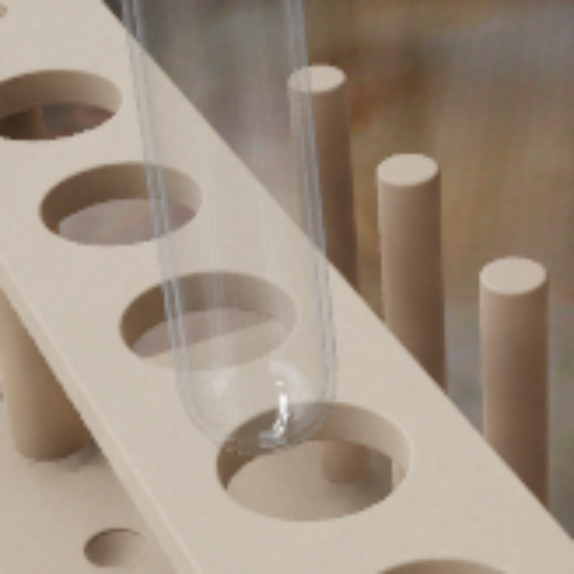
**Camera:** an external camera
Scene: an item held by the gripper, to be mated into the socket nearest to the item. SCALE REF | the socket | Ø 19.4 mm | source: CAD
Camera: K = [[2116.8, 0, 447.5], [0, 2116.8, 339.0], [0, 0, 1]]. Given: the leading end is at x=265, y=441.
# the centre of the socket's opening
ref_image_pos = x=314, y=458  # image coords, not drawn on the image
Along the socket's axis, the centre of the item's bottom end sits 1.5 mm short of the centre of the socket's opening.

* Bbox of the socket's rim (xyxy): [217, 400, 411, 520]
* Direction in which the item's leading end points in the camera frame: [0.05, 0.85, 0.53]
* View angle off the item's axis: 56°
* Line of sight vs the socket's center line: 52°
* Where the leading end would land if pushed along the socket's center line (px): x=266, y=453
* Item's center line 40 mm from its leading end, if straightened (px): x=231, y=92

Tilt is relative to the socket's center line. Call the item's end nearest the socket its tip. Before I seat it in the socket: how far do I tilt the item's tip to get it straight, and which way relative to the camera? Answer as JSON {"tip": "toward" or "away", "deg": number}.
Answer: {"tip": "away", "deg": 3}

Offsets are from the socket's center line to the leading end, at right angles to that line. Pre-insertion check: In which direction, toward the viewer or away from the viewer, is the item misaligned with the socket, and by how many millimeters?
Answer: Away from the viewer, 1.5 mm

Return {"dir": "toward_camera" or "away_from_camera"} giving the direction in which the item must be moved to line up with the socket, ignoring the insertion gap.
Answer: {"dir": "toward_camera"}

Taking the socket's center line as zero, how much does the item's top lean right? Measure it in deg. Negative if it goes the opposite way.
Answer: -1

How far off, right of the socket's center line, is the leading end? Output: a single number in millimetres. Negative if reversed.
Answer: -4.8

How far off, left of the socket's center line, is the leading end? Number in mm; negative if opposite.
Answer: 4.8
